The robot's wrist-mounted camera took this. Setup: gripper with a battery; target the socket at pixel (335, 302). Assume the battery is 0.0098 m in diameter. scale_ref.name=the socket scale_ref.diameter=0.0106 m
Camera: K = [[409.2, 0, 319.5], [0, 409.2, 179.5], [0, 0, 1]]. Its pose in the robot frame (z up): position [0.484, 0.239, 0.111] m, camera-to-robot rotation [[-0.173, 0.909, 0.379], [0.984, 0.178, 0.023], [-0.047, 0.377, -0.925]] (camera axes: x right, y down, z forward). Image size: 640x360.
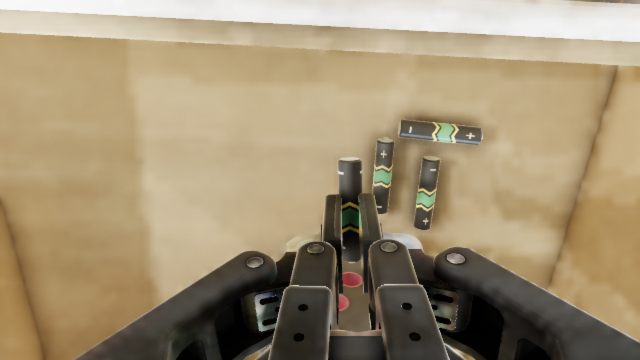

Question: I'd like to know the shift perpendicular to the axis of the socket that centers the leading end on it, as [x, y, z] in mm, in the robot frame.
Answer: [0.7, -5.4, -5.7]
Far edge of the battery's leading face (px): (352, 257)
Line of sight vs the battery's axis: 66°
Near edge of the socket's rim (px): (334, 309)

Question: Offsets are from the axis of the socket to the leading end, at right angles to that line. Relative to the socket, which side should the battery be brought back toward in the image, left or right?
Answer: Left

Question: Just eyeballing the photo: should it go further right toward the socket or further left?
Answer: It should go further left.

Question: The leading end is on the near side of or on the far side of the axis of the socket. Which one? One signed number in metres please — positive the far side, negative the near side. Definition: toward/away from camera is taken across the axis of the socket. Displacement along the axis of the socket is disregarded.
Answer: -0.0055

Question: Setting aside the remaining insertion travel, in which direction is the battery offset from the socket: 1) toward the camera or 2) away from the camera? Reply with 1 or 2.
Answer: 1

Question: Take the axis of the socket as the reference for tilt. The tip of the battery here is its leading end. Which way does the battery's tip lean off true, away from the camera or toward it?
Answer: Toward
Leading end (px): (351, 261)
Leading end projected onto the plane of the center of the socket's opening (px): (347, 311)
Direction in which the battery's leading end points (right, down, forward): [0.04, 0.98, 0.21]
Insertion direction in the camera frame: [-0.04, 0.92, 0.38]

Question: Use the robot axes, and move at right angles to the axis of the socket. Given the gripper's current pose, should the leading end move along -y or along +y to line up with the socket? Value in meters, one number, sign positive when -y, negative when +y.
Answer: 0.0054

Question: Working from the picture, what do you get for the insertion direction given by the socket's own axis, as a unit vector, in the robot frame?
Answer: [0.99, 0.13, 0.00]
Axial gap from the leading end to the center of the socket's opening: 0.0260 m
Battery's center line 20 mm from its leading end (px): (350, 215)

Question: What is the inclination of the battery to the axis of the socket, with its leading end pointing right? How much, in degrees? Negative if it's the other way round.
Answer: 5

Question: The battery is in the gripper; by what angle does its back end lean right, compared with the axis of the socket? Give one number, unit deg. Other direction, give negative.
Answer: -5
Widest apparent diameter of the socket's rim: 23 px
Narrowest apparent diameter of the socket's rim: 15 px
